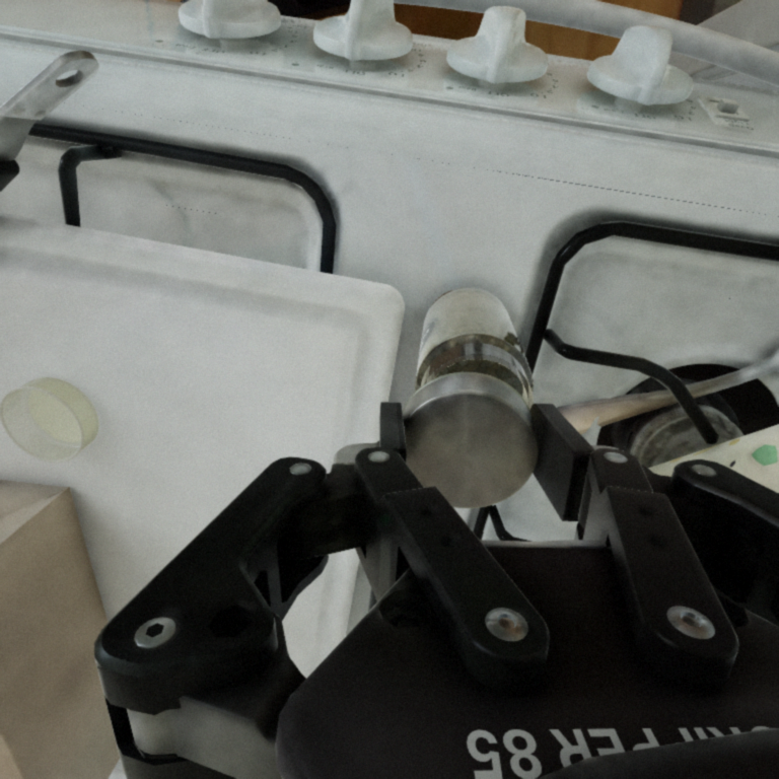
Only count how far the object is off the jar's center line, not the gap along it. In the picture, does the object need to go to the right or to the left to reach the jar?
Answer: It needs to go to the right.

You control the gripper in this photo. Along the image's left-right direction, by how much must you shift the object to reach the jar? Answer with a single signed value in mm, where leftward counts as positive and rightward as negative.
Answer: -4 mm

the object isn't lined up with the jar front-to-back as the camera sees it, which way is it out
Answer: back, away from the camera

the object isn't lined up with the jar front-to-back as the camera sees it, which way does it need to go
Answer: forward, toward the camera
